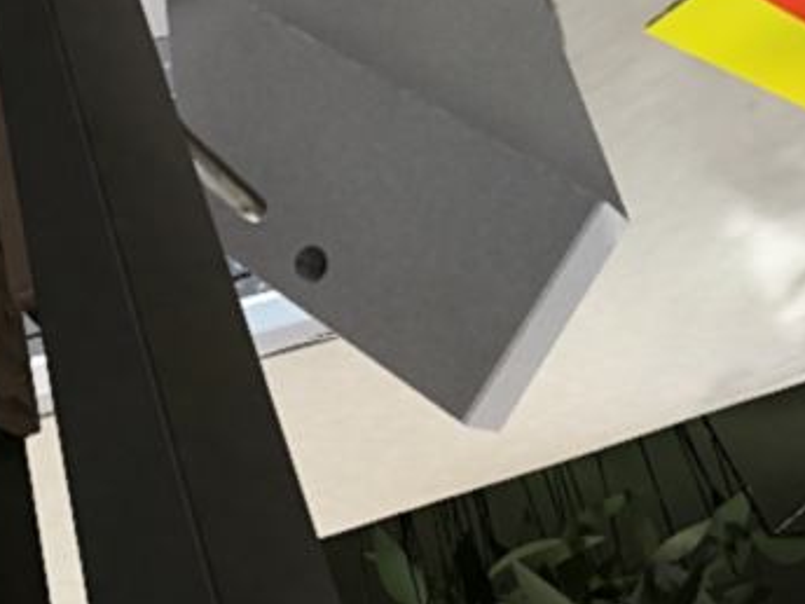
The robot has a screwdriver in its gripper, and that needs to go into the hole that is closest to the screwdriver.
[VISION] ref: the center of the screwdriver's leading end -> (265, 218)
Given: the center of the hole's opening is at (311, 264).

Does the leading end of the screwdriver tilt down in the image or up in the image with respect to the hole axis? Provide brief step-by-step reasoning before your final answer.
Leading end at (265, 218)
20 mm back along its center line: (214, 171)
If it were straight, that would be at (199, 190)
The difference has a component of 23.1 px up in the image
At about 7.35 px/mm, that's 23.1 / 7.35 = 3.1 mm
Its back end leans asin(3.1 / 20) = 9° that way, so its leading end points down in the image
Final answer: Down

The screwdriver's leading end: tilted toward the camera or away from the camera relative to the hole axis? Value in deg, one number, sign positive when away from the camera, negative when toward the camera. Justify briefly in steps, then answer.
Leading end at (265, 218)
20 mm back along its center line: (214, 171)
If it were straight, that would be at (199, 190)
The difference has a component of 5.8 px toward the camera
At about 6.22 px/mm, that's 5.8 / 6.22 = 0.9 mm
Its back end leans asin(0.9 / 20) = 3° that way, so its leading end points away from the camera
Final answer: 3

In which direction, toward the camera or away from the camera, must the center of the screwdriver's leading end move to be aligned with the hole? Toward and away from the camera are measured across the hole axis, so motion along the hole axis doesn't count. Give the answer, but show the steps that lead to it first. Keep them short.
Leading end at (265, 218), hole at (311, 264)
Gap along the axis ≈ 21.1 mm
Pushed straight in, it lands at (323, 243)
Its miss has a component of 3.7 px toward the camera
Scale that way ≈ 5.56 px/mm
Offset = 3.7 / 5.56 = 0.7 mm
Final answer: Away

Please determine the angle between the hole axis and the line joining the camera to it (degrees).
27

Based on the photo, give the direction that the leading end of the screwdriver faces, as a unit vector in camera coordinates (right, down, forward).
[0.39, 0.38, 0.84]
